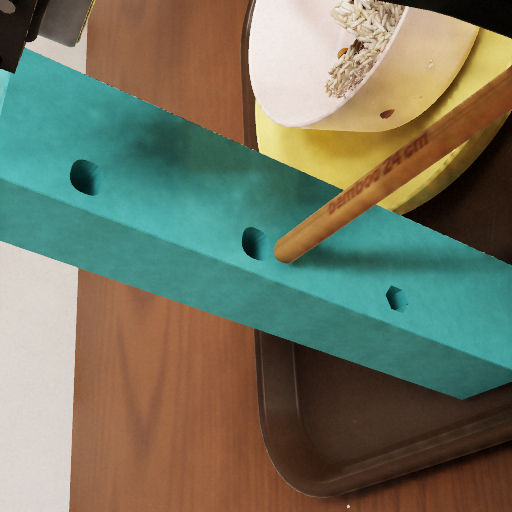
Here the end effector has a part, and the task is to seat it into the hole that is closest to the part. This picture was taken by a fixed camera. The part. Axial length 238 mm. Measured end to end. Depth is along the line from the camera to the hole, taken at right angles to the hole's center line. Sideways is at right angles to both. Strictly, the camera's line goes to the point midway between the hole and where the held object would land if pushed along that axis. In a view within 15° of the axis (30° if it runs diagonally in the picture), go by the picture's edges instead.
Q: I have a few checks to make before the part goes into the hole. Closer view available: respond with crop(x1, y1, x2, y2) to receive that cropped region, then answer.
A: crop(210, 200, 360, 350)
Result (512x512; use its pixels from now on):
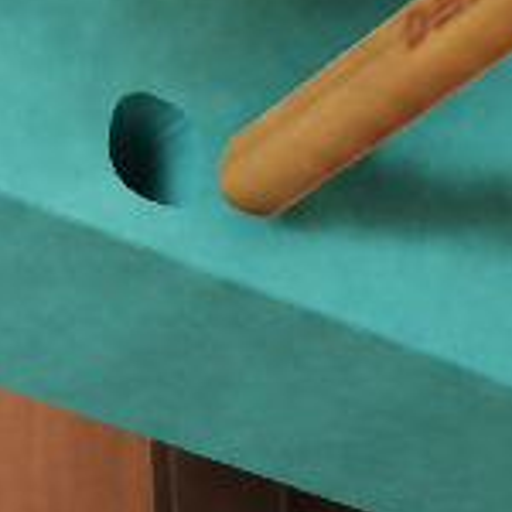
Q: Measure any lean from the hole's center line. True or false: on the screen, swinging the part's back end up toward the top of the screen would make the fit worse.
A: True
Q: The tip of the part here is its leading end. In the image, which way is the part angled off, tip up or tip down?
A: Tip down
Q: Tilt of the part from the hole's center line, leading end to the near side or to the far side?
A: Far side
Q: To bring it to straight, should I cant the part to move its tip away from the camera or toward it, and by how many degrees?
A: Tip toward the camera, 2.7°
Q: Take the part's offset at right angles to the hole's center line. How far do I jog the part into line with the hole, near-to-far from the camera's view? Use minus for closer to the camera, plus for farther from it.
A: -5 mm
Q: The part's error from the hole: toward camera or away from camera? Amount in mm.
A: Away from camera, 5 mm.
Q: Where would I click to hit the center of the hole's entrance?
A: (156, 149)
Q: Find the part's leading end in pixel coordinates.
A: (246, 182)
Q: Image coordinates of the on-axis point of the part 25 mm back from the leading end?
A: (410, 63)
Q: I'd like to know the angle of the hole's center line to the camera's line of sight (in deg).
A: 42.4°
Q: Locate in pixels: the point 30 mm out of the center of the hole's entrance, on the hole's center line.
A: (368, 3)
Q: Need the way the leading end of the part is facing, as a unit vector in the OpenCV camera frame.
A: [-0.51, 0.38, 0.77]
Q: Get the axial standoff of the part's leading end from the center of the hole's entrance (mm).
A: 1 mm
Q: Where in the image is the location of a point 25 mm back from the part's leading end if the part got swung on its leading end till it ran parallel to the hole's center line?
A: (424, 66)
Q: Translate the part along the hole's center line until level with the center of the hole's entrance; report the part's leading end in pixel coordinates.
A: (237, 188)
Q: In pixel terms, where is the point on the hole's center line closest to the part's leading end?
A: (165, 143)
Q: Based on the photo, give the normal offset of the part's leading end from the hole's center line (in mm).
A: 9 mm
